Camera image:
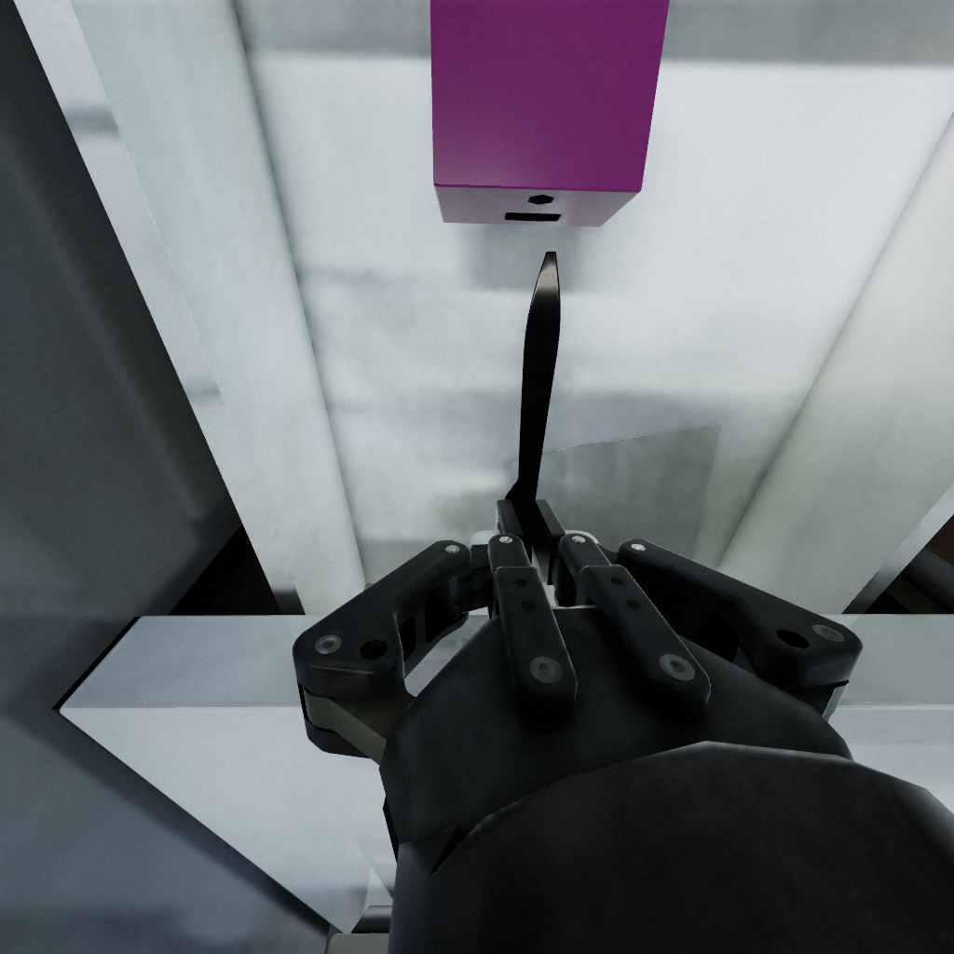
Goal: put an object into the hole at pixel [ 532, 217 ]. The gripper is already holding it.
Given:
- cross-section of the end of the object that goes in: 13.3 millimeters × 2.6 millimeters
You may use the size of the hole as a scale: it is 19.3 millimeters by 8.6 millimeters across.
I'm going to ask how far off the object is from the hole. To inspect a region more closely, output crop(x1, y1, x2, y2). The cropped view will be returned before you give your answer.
crop(400, 170, 630, 400)
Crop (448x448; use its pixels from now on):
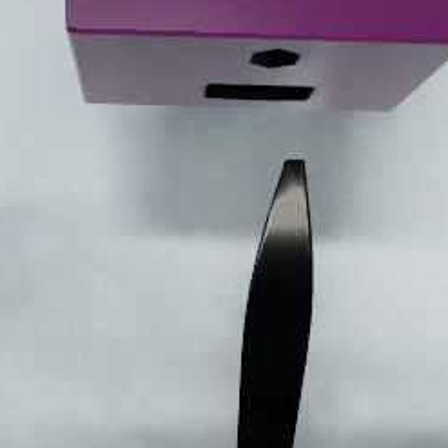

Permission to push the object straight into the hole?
Not yet. Turn the object 8° clockwise, as seen from its rear end. Shift the object 7.5 mm to the left and 2.3 mm nearer to the camera. Then push it straight in.
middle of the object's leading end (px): (294, 160)
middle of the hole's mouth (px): (258, 92)
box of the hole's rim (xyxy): [203, 83, 314, 100]
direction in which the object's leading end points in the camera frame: [0.04, -0.94, -0.33]
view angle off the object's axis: 78°
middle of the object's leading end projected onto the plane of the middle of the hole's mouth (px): (299, 96)
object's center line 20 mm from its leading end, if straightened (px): (285, 277)
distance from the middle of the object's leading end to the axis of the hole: 7.9 mm
